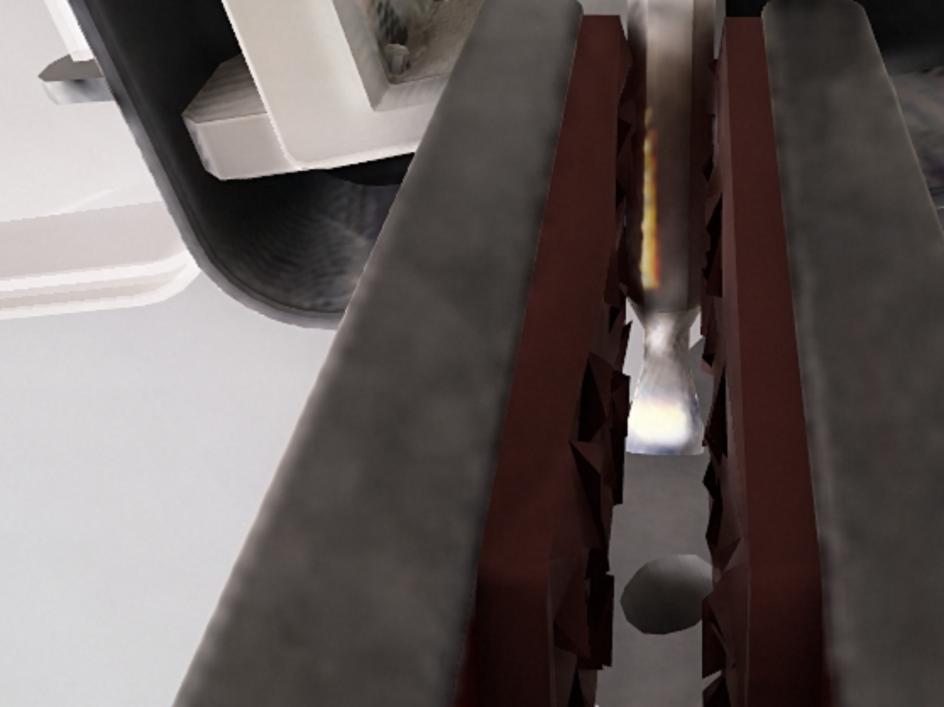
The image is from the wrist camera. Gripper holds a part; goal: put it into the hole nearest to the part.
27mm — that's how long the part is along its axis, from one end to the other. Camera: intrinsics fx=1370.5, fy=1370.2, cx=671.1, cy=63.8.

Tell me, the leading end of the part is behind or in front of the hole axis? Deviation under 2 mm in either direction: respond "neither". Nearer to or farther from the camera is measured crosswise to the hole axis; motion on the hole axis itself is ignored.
In front
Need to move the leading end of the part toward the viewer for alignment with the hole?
No
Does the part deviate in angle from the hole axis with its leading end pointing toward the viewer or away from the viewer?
Toward
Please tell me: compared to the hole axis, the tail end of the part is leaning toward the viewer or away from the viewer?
Away
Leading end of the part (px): (664, 451)
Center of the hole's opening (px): (670, 593)
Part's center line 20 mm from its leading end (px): (670, 112)
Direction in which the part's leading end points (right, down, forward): [-0.02, 0.97, 0.24]
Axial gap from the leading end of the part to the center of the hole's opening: 13 mm
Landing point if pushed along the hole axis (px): (715, 612)
